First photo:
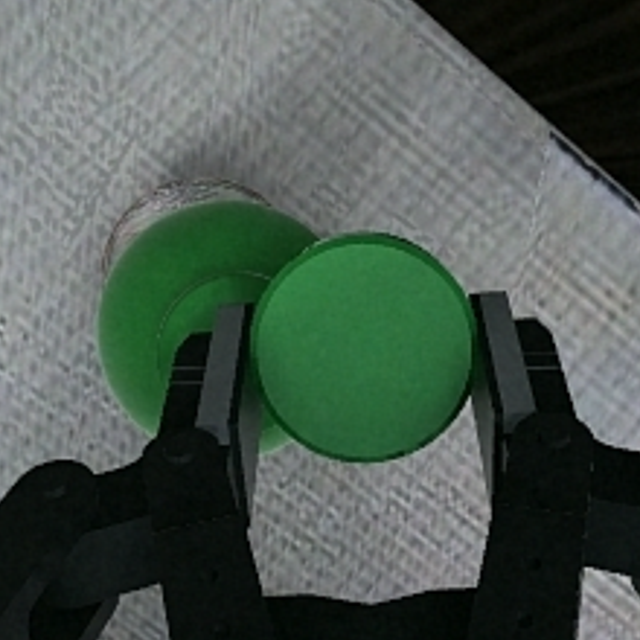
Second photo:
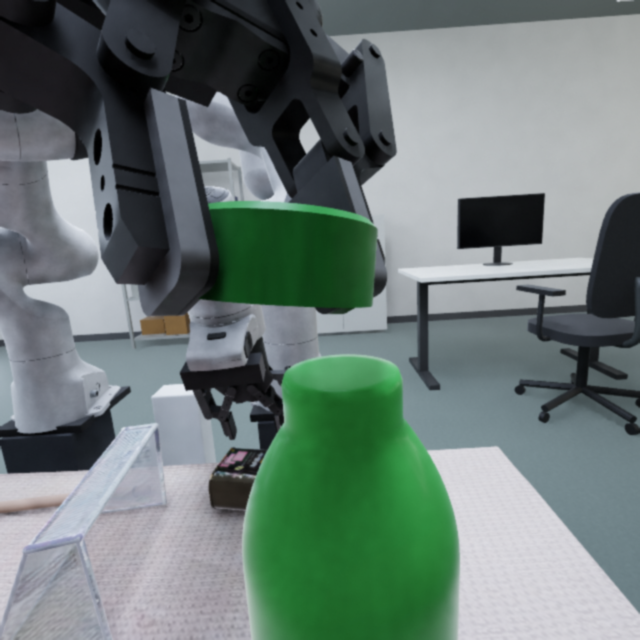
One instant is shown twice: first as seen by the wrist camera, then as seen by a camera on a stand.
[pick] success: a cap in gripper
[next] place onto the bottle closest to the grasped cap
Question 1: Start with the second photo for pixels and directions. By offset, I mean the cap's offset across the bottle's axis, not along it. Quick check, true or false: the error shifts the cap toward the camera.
True
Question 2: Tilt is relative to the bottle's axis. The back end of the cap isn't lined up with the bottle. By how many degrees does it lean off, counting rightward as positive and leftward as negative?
+7°
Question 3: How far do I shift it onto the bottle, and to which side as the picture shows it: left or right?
13.5 mm to the right
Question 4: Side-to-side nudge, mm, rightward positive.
13.5 mm
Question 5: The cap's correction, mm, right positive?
13.5 mm
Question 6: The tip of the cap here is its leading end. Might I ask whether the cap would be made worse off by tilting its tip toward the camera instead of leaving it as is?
Yes
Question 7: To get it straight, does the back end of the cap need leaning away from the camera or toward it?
Toward the camera
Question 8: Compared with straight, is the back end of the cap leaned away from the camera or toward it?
Away from the camera
